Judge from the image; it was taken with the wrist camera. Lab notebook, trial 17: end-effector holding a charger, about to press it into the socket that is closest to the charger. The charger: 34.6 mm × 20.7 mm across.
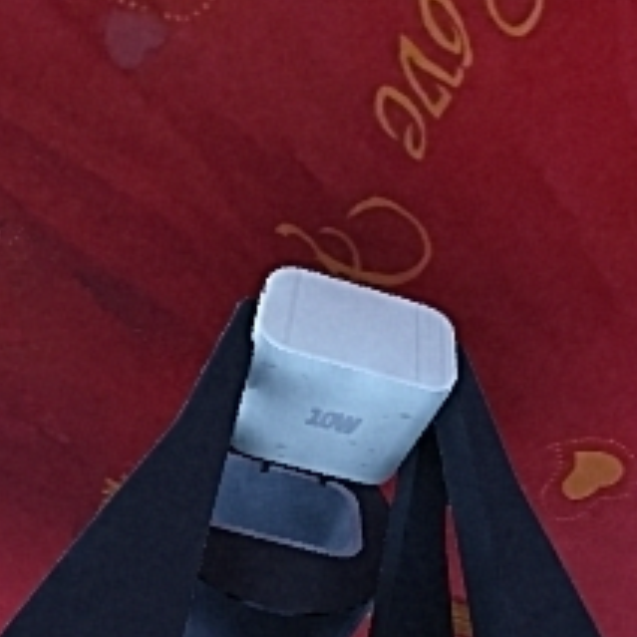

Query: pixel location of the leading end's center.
(293, 469)
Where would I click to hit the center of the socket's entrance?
(277, 502)
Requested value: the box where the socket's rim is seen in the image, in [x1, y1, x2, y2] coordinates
[199, 456, 351, 549]
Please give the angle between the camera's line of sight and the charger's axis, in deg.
35 deg
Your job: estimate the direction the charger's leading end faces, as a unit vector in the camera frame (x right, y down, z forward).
[-0.30, 0.59, 0.75]
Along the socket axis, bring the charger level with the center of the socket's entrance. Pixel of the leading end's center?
(278, 502)
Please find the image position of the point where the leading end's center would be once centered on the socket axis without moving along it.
(293, 468)
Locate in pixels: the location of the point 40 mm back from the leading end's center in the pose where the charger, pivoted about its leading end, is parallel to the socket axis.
(366, 314)
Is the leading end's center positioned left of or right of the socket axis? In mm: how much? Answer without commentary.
right, 0.1 mm
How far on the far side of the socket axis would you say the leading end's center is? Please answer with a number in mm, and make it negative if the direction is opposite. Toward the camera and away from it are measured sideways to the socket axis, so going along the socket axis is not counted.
-0.2
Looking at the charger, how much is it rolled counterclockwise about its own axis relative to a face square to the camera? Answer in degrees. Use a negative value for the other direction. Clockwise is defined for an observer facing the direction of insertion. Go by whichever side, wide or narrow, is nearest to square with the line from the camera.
14
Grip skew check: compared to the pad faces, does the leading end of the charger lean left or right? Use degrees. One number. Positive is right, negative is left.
1
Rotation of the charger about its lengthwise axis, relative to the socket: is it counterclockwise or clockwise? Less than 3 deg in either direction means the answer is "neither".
neither
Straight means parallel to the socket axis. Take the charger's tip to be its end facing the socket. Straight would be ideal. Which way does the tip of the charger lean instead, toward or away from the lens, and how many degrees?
Away from the lens, 17°
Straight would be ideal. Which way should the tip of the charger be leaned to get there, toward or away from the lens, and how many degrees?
Toward the lens, 17°
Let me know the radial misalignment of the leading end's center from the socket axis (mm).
0.2 mm
